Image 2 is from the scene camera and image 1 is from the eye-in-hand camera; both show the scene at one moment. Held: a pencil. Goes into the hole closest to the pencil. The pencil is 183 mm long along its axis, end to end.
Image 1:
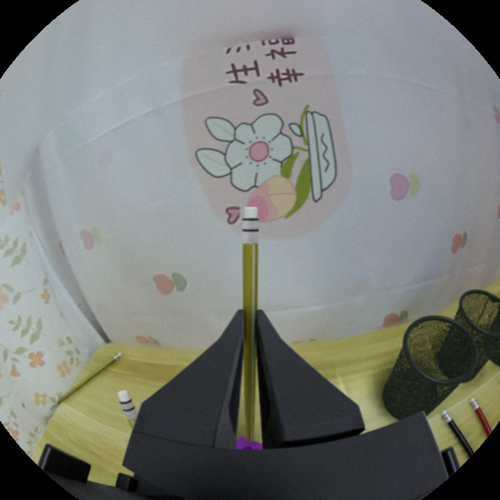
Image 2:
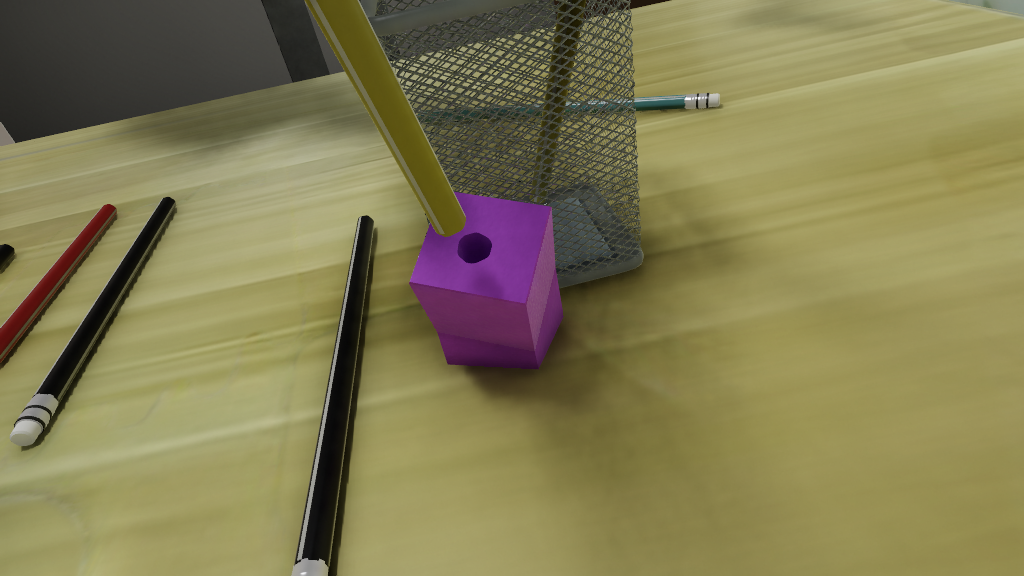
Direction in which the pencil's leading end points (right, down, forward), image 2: [0.28, 0.60, 0.75]
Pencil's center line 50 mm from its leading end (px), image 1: (249, 407)
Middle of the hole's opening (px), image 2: (474, 247)
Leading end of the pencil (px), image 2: (450, 224)
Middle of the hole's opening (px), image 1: (247, 448)
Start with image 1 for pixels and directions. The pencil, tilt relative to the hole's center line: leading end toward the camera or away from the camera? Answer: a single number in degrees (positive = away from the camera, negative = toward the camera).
16
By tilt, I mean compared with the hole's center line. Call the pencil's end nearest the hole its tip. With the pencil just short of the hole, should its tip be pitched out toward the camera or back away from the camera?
Out toward the camera
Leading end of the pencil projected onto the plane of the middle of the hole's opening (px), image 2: (461, 254)
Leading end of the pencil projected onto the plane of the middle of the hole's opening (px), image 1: (251, 448)
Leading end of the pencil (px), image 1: (249, 438)
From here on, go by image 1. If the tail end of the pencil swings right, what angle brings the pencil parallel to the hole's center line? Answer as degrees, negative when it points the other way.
-4
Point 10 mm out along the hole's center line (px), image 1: (246, 442)
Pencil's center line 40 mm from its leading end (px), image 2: (368, 69)
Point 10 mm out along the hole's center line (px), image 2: (467, 226)
